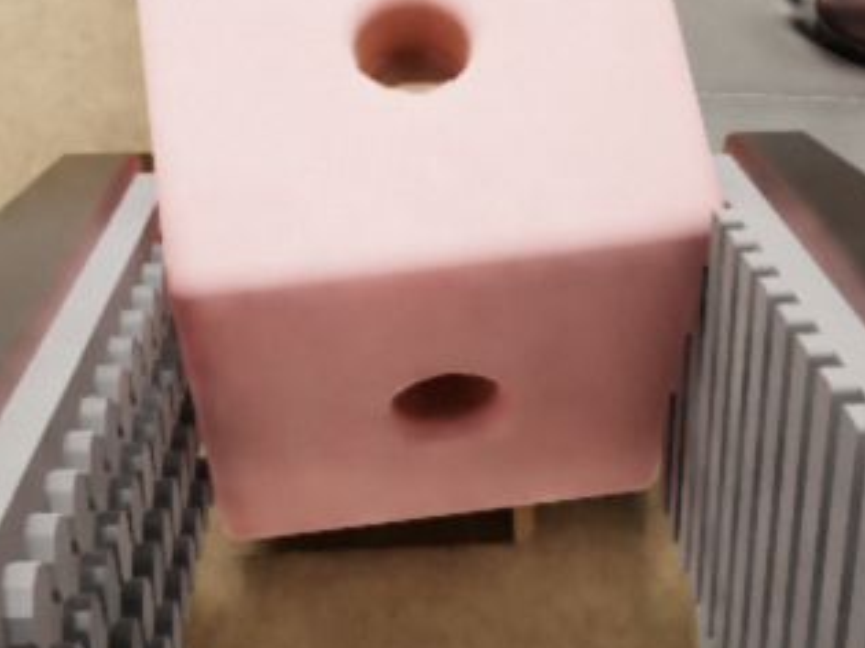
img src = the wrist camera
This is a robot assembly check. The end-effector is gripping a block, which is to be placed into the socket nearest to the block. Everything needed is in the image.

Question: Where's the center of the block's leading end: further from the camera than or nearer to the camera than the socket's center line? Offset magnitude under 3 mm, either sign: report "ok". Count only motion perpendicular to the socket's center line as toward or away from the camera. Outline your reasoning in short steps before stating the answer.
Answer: Leading end at [412, 335], socket at [316, 346]
Gap along the axis ≈ 4.3 mm
Pushed straight in, it lands at [412, 352]
Its miss has a component of 11.8 px nearer to the camera
Scale that way ≈ 13.37 px/mm
Offset = 11.8 / 13.37 = 0.9 mm
=> ok

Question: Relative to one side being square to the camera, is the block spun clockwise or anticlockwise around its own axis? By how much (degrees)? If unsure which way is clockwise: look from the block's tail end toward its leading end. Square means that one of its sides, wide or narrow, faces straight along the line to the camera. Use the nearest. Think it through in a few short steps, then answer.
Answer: Across its leading end, its midline runs from [205, 360] to [618, 310]
Square to the camera, that would run from [204, 336] to [621, 334]
So it's rolled about 8° anticlockwise
=> Anticlockwise, 8°

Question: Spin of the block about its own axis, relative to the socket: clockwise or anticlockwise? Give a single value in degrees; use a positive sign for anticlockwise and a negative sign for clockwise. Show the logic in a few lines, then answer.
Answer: Across its leading end, its midline runs from [205, 360] to [618, 310]
Matched to the socket, that would run from [204, 344] to [621, 325]
So it's rolled about 5° anticlockwise
=> 5

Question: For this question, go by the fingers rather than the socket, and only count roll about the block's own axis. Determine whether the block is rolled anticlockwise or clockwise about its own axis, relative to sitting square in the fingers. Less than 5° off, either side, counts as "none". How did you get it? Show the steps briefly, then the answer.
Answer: Across its leading end, its midline runs from [205, 360] to [618, 310]
Square in the fingers, that would run from [204, 340] to [621, 330]
So it's rolled about 7° anticlockwise
=> Anticlockwise

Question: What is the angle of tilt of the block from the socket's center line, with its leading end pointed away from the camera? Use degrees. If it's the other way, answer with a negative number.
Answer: -16
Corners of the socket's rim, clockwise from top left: [101, 154], [512, 135], [535, 541], [115, 561]
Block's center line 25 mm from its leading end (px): [412, 92]
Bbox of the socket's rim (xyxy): [101, 135, 535, 561]
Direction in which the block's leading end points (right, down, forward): [0.01, 0.36, 0.93]
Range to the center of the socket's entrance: 12.7 cm
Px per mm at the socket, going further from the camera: 13.4
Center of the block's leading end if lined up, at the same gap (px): [313, 328]
